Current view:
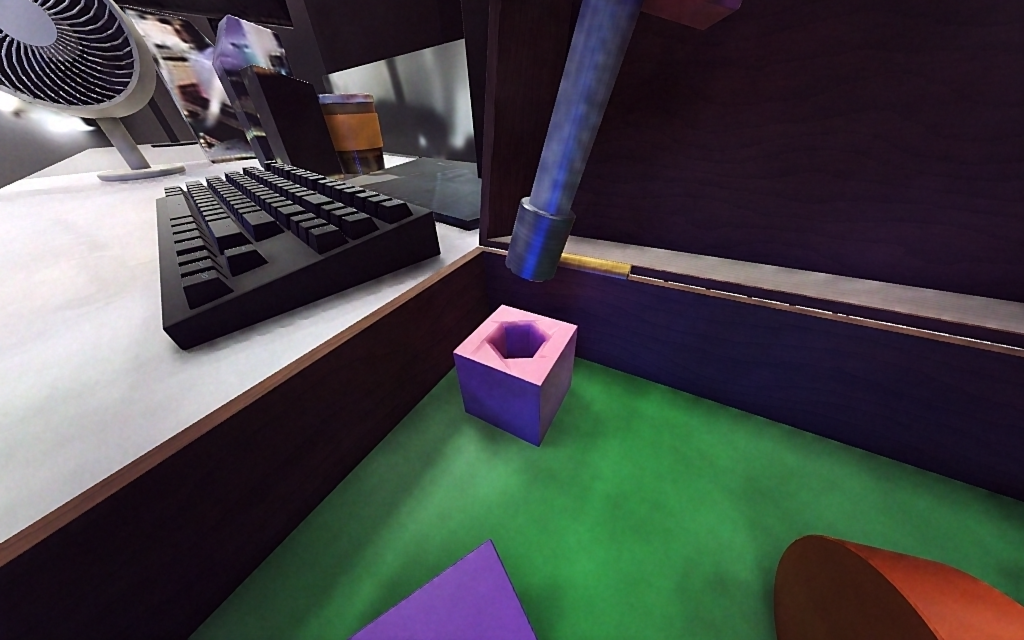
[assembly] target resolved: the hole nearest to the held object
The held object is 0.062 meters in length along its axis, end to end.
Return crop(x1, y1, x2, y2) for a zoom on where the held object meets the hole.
crop(260, 10, 770, 520)
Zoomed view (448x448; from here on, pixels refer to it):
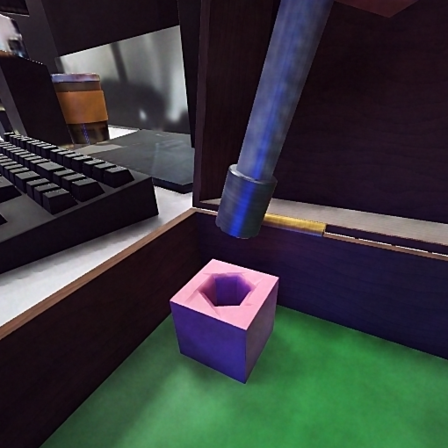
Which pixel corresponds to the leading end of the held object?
[236, 227]
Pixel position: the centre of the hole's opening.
[226, 288]
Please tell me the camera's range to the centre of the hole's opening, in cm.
8.3 cm
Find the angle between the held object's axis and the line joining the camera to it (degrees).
64°
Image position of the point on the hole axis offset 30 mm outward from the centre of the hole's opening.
[223, 195]
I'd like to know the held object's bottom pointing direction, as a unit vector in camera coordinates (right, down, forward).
[-0.23, 0.77, 0.59]
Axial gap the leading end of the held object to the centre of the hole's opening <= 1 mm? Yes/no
no
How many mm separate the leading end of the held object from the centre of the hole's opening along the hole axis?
23 mm
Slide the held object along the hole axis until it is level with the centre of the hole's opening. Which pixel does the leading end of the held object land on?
[237, 294]
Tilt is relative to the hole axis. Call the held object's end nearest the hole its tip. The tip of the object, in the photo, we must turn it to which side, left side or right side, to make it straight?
right
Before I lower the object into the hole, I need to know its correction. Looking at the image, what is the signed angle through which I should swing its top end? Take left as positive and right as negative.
16°
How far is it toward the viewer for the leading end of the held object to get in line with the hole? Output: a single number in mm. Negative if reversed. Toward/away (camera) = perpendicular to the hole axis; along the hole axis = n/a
-3
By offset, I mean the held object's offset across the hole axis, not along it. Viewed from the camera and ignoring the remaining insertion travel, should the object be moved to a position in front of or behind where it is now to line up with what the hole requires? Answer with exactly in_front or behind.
behind
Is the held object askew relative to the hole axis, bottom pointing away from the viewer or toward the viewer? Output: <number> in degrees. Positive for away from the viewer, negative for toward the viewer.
1
